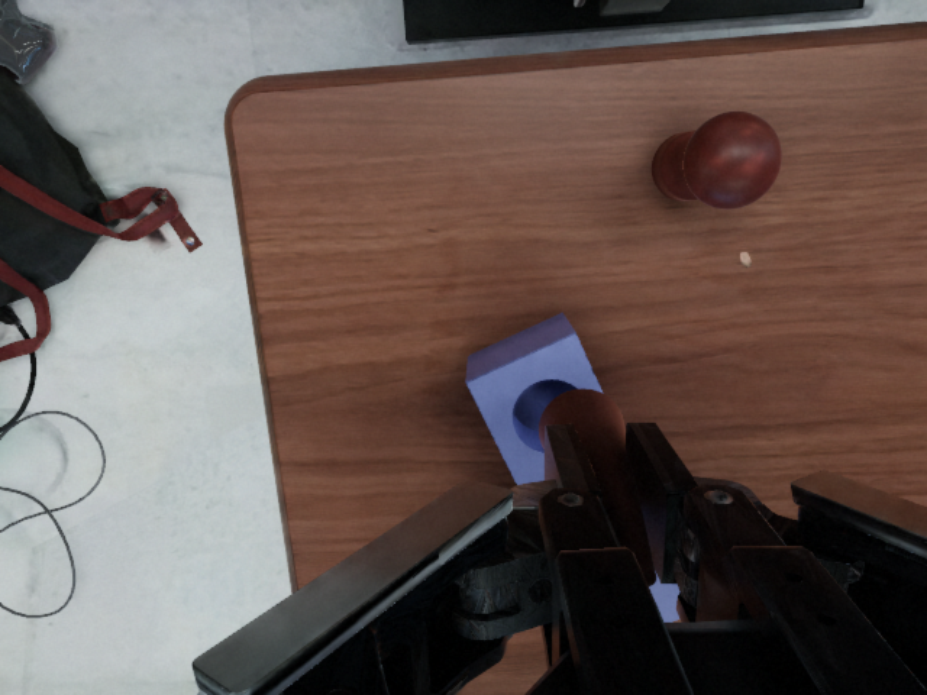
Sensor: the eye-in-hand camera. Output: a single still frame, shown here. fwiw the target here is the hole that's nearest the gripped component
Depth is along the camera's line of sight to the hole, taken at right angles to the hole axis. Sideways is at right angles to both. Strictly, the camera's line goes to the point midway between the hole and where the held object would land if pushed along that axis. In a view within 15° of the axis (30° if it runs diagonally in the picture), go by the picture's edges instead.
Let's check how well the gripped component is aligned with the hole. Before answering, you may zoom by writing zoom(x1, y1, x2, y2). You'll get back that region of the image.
zoom(360, 250, 760, 650)
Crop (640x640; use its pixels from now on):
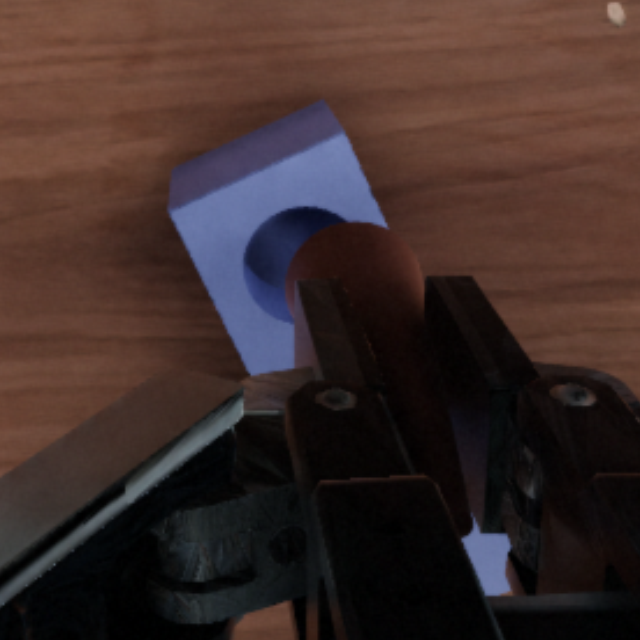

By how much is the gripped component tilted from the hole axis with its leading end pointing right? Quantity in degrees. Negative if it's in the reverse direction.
-1

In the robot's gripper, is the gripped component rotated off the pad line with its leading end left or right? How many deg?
0 degrees

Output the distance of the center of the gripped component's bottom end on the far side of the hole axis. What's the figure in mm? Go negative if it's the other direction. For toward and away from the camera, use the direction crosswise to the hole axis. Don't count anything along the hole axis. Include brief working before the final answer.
Leading end at (353, 286), hole at (304, 266)
Gap along the axis ≈ 32.0 mm
Pushed straight in, it lands at (331, 234)
Its miss has a component of 22.3 px toward the camera
Scale that way ≈ 4.49 px/mm
Offset = 22.3 / 4.49 = 5.0 mm
Final answer: -5.0

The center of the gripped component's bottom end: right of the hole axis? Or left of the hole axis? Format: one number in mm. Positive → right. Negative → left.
7.6

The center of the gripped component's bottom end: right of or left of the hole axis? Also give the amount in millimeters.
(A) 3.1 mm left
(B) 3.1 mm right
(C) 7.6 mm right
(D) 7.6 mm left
C
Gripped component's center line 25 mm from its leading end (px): (378, 343)
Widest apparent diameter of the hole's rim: 125 px
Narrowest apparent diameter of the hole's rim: 118 px
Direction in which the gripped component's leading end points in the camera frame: [0.01, -0.24, 0.97]
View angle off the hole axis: 20 degrees
